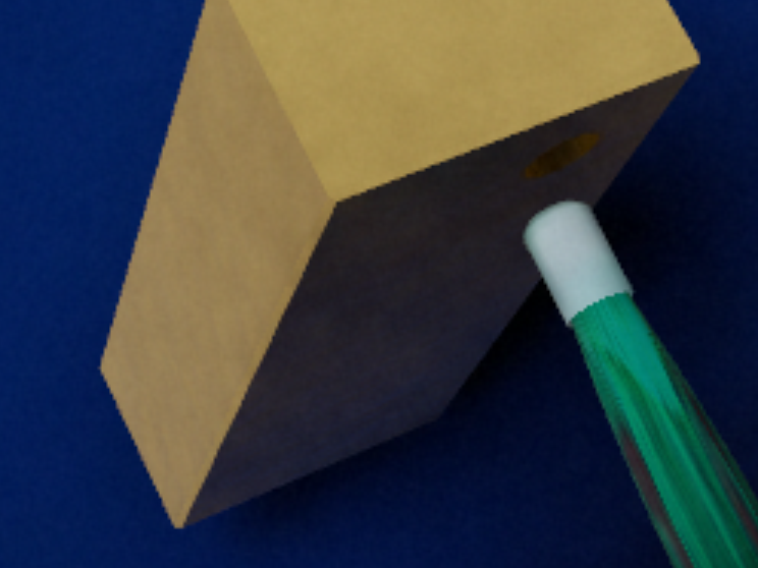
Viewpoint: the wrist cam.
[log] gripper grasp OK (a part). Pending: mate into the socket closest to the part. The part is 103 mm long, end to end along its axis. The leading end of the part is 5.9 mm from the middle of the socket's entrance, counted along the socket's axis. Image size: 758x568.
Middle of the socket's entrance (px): [561, 155]
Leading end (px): [550, 211]
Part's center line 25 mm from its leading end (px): [706, 516]
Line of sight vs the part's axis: 74 degrees
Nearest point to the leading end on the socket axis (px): [596, 220]
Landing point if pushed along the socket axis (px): [513, 143]
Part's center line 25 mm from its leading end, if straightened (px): [713, 514]
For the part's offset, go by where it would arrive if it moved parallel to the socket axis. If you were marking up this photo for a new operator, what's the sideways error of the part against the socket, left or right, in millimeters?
Left, 2.7 mm
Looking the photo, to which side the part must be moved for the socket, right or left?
Right
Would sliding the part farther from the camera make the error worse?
No
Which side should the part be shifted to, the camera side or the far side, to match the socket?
The far side, 9.6 mm.
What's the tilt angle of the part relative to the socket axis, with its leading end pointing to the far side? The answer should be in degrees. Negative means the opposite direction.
2
